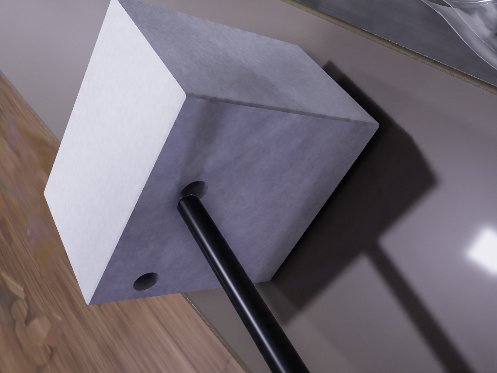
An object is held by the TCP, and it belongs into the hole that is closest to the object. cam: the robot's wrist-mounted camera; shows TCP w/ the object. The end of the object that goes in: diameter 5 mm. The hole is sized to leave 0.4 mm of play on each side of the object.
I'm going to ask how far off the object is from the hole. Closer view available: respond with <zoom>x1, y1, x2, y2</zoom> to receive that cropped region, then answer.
<zoom>100, 130, 290, 320</zoom>
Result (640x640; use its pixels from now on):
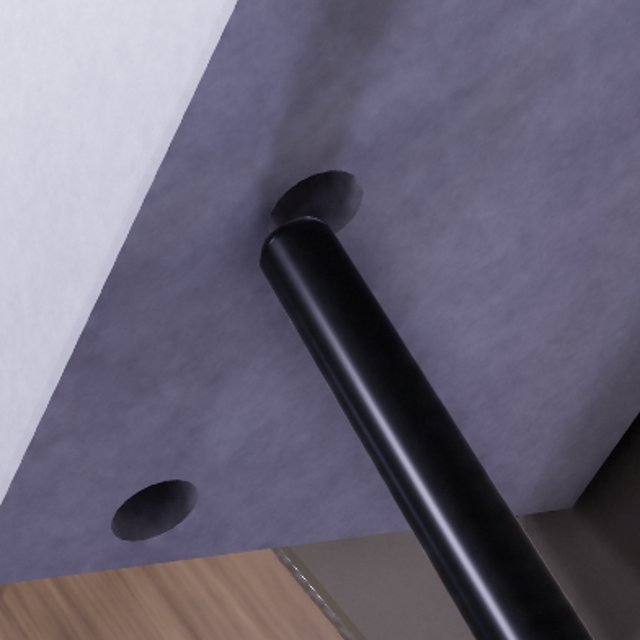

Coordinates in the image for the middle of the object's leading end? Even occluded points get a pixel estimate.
(288, 237)

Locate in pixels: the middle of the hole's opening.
(316, 209)

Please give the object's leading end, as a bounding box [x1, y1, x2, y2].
[252, 209, 324, 264]

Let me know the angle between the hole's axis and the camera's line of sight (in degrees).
52°

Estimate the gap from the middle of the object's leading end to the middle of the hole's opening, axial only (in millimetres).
1.2 mm

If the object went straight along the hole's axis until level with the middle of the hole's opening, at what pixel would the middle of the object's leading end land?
(280, 223)

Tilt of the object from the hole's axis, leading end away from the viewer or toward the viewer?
toward

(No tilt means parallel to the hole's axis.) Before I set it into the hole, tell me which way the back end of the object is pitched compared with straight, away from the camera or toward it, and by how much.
Away from the camera by 7°

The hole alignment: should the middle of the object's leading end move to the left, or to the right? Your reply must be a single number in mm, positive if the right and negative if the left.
2.1

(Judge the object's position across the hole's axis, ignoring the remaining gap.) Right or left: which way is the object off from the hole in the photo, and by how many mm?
Left, 2.1 mm

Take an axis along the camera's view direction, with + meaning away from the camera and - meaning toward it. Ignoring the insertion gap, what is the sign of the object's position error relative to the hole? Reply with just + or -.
-

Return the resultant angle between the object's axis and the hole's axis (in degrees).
7°
